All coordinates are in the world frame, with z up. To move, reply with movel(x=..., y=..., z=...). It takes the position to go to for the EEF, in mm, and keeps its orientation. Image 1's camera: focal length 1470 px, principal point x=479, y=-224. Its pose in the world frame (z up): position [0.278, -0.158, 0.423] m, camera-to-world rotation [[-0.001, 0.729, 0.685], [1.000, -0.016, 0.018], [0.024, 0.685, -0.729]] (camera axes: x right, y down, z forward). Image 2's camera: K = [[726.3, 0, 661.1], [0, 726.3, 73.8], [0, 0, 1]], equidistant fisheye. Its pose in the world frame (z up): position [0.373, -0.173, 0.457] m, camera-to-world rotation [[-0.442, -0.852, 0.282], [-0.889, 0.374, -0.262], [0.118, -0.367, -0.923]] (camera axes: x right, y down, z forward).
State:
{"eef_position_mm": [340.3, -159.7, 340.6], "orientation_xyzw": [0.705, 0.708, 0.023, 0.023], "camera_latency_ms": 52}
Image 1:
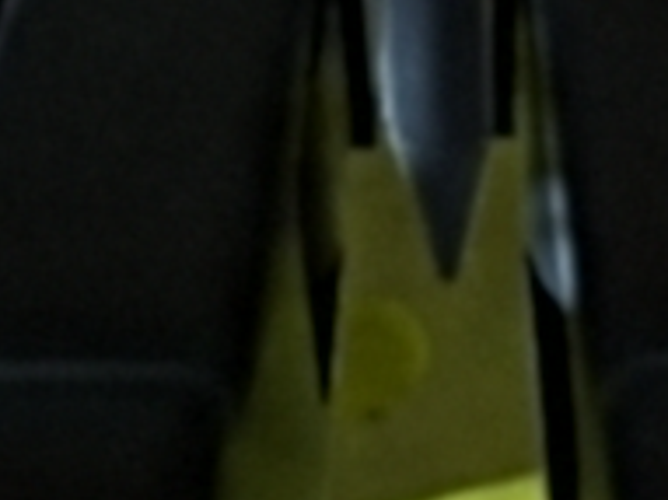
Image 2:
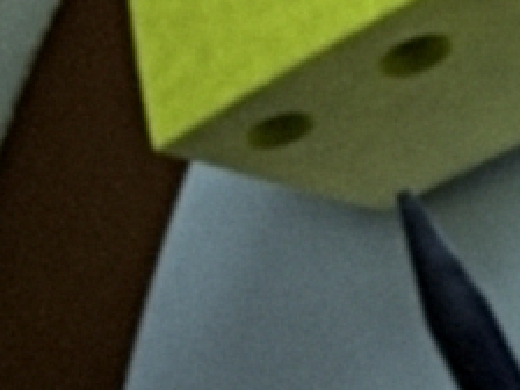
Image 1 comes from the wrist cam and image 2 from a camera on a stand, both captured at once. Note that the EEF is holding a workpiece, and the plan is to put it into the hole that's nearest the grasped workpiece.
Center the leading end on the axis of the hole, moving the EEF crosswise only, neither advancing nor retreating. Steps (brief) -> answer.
Now at [340.3, -159.7, 340.6]
Move by [0.0, -8.8, -1.5]
x: 340.3 + 0.0 = 340.3
y: -159.7 - 8.8 = -168.5
z: 340.6 - 1.5 = 339.1
So: movel(x=340.3, y=-168.5, z=339.1)
